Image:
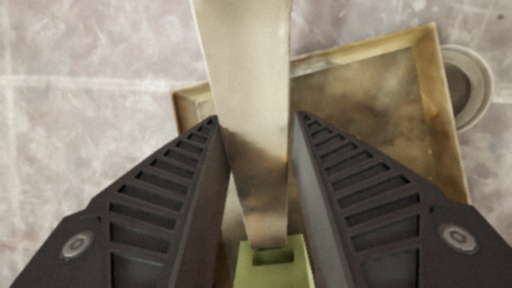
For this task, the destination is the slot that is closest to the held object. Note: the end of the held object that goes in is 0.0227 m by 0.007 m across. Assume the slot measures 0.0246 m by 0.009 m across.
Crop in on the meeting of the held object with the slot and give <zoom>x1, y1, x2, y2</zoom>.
<zoom>190, 108, 370, 288</zoom>
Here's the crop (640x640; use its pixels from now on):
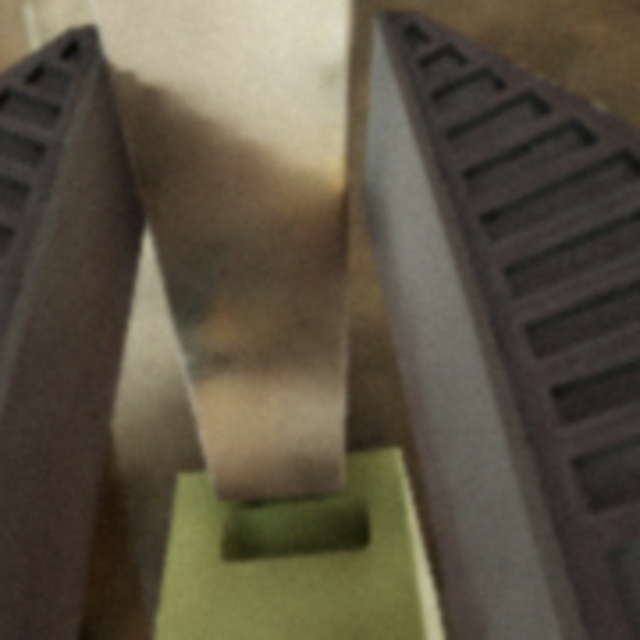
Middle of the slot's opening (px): (294,529)
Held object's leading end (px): (278,479)
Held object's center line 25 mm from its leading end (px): (270,397)
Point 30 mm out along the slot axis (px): (247,403)
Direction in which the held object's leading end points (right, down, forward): [0.09, 0.79, 0.61]
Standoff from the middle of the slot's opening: 1.6 mm
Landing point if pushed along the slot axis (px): (280,485)
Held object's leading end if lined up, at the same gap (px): (292,523)

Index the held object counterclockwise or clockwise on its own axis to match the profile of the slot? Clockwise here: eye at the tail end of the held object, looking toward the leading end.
Clockwise

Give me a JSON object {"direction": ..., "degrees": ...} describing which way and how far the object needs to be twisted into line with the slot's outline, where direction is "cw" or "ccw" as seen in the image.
{"direction": "cw", "degrees": 3}

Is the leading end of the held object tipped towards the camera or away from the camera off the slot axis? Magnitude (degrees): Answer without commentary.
12° away

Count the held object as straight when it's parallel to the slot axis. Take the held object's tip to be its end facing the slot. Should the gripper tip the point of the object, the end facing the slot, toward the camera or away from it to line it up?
Toward the camera

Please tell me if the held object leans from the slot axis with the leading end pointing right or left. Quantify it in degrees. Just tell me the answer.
7° left

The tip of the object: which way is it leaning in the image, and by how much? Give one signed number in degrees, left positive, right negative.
7°

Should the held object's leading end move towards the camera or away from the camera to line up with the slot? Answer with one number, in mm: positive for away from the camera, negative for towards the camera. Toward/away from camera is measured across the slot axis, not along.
-8.5
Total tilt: 14°
